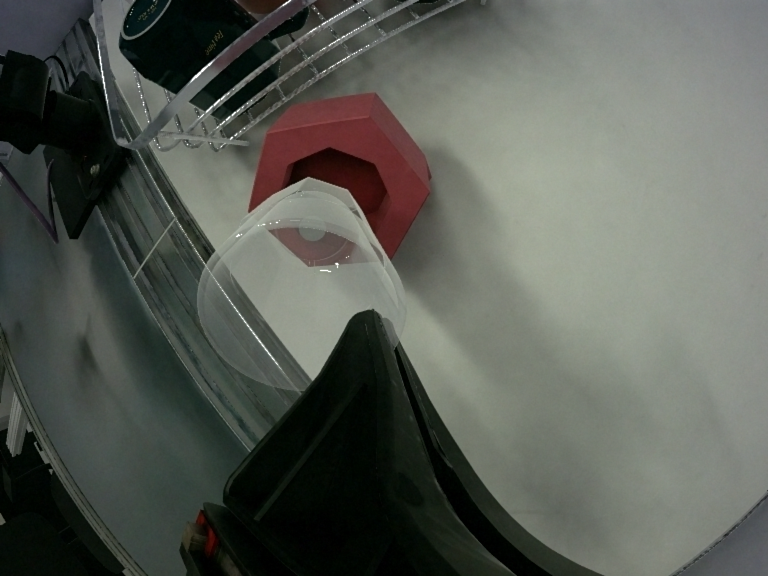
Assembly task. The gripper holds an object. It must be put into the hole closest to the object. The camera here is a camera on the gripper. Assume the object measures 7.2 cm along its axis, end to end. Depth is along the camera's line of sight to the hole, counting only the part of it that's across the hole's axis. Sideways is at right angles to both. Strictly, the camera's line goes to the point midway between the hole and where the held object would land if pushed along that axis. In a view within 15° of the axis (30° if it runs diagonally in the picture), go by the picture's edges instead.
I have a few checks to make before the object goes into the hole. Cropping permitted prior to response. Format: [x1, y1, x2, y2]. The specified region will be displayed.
[190, 70, 520, 400]
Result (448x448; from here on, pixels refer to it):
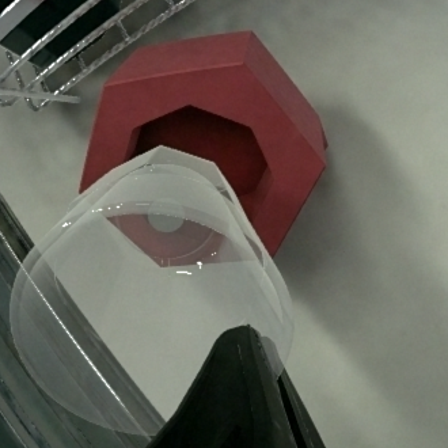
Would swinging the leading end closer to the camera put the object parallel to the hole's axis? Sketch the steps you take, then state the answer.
Leading end at (166, 212)
50 mm back along its center line: (155, 288)
If it were straight, that would be at (133, 317)
The difference has a component of 29.9 px closer to the camera
At about 2.57 px/mm, that's 29.9 / 2.57 = 11.6 mm
Its tail end leans asin(11.6 / 50) = 13° that way, so its leading end points farther from the camera
Final answer: yes
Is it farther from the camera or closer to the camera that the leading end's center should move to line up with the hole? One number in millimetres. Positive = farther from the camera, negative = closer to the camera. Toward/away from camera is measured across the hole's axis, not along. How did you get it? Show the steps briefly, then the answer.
Leading end at (166, 212), hole at (194, 178)
Gap along the axis ≈ 10.6 mm
Pushed straight in, it lands at (172, 195)
Its miss has a component of 23.0 px farther from the camera
Scale that way ≈ 2.34 px/mm
Offset = 23.0 / 2.34 = 9.8 mm
Final answer: -9.8
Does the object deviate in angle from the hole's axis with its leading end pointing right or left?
left
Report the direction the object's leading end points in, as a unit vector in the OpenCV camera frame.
[-0.11, -0.54, 0.83]
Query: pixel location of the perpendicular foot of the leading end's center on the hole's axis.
(189, 194)
